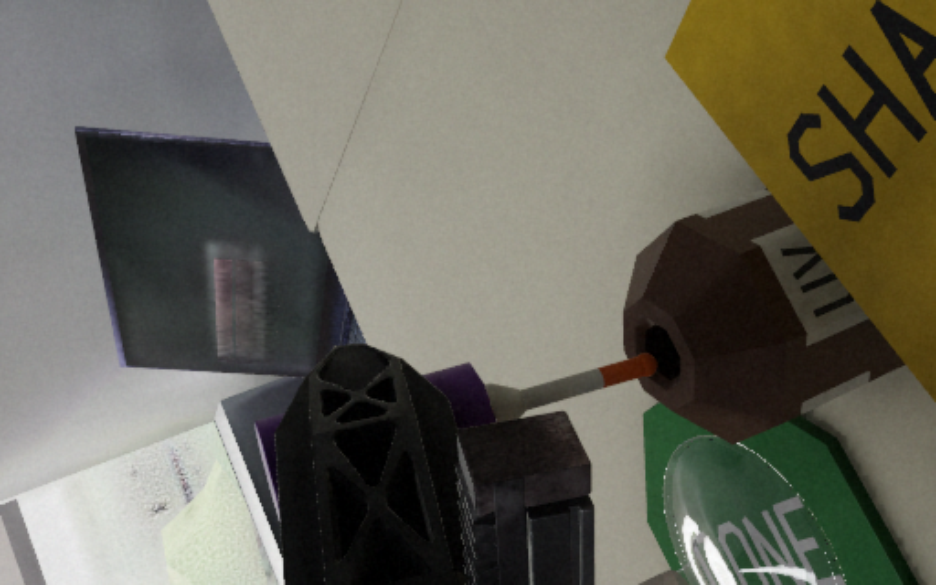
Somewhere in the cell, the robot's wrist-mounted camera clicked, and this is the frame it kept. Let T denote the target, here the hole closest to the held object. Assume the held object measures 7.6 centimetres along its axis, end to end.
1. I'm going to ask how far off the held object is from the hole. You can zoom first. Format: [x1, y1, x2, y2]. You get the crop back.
[500, 230, 740, 470]
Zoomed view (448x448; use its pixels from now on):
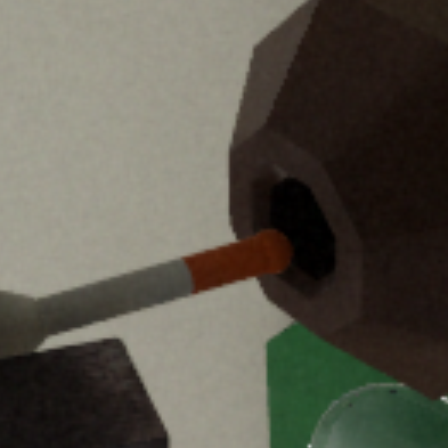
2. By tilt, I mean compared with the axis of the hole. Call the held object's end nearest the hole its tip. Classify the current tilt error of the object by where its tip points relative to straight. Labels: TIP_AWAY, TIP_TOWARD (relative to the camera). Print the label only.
TIP_TOWARD
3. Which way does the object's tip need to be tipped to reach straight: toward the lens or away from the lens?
Away from the lens, by 7.7°.
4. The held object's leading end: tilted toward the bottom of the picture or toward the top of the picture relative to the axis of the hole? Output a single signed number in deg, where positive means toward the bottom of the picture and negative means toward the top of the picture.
6.3
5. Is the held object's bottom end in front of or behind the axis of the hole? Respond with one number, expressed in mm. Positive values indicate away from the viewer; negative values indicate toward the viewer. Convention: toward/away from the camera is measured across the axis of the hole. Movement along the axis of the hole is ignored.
-3.1
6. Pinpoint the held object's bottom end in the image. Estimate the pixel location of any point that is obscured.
(290, 246)
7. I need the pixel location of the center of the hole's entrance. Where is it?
(292, 232)
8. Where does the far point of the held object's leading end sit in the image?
(282, 249)
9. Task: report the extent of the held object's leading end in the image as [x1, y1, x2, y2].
[280, 226, 300, 266]
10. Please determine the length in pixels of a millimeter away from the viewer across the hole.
5.0
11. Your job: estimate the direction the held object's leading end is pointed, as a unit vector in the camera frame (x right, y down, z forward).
[0.94, -0.24, 0.25]
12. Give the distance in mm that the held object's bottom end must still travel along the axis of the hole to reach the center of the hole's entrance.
2.8 mm
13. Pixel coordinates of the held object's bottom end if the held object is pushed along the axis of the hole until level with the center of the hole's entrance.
(311, 237)
